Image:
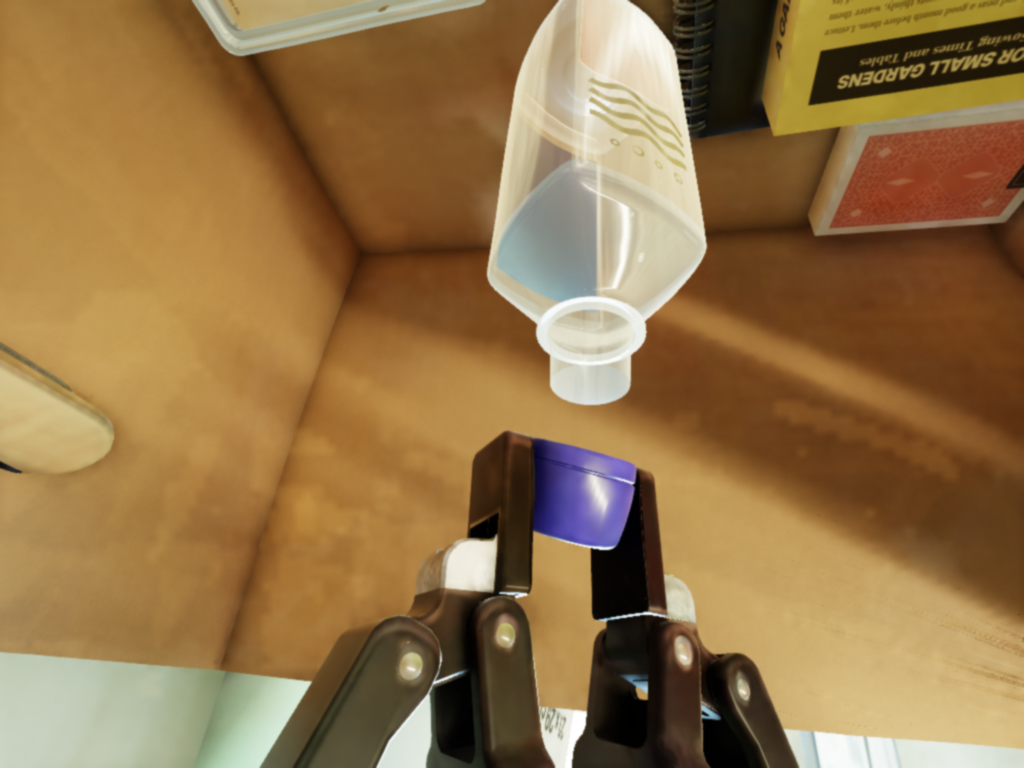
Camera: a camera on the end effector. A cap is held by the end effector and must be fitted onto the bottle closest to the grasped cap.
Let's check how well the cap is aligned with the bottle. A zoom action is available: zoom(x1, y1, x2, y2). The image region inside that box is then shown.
zoom(450, 330, 690, 570)
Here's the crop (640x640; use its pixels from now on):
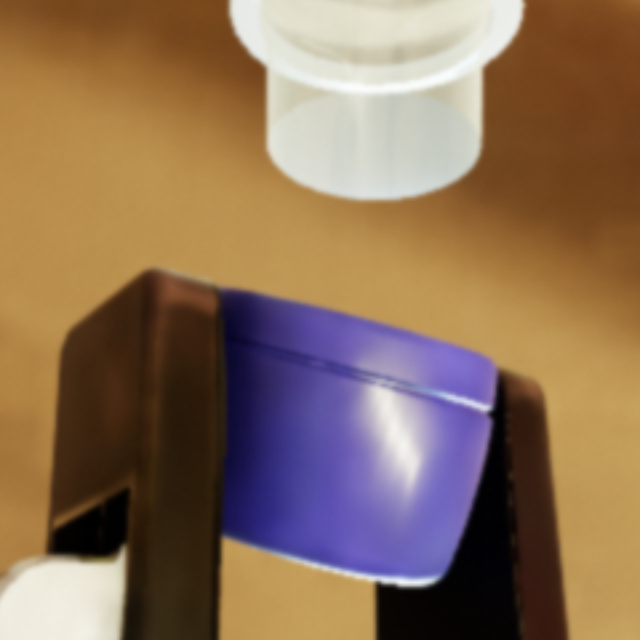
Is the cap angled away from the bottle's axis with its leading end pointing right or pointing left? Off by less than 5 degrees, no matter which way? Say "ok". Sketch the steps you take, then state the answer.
Leading end at (348, 323)
20 mm back along its center line: (299, 522)
If it were straight, that would be at (345, 523)
The difference has a component of 47.6 px left
At about 10.59 px/mm, that's 47.6 / 10.59 = 4.5 mm
Its rear end leans asin(4.5 / 20) = 13° that way, so its leading end points right
=> Right
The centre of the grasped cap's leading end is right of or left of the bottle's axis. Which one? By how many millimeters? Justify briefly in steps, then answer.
Leading end at (348, 323), bottle at (372, 149)
Gap along the axis ≈ 20.6 mm
Pushed straight on, it lands at (351, 148)
Its miss has a component of 20.8 px left
Scale that way ≈ 9.34 px/mm
Offset = 20.8 / 9.34 = 2.2 mm
=> 2.2 mm left
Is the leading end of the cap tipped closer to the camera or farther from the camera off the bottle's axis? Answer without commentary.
Closer
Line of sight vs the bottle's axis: 59 degrees
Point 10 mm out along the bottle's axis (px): (371, 231)
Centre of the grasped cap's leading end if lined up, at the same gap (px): (371, 325)
